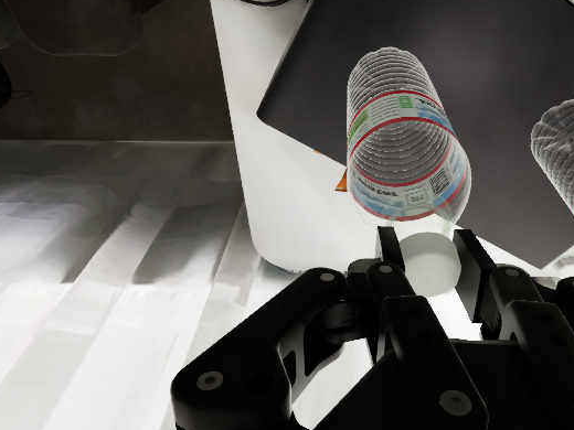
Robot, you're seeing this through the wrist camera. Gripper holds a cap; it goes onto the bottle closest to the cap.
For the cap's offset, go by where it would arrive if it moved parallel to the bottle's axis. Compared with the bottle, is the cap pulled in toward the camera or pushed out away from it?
Pushed out
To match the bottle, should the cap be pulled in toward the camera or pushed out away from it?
Pulled in
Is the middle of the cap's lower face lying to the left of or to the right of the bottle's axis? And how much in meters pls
0.0001 m right
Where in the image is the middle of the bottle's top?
[417, 230]
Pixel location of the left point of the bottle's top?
[386, 236]
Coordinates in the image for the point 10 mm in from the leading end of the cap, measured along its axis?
[427, 274]
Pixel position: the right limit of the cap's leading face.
[457, 251]
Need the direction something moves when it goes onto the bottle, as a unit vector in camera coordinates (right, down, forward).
[0.01, -0.62, 0.79]
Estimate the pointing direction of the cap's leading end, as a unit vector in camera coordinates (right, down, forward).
[0.01, -0.61, 0.79]
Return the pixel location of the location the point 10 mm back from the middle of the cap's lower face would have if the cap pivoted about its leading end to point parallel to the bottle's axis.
[427, 274]
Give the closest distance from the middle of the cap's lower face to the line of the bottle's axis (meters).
0.0035
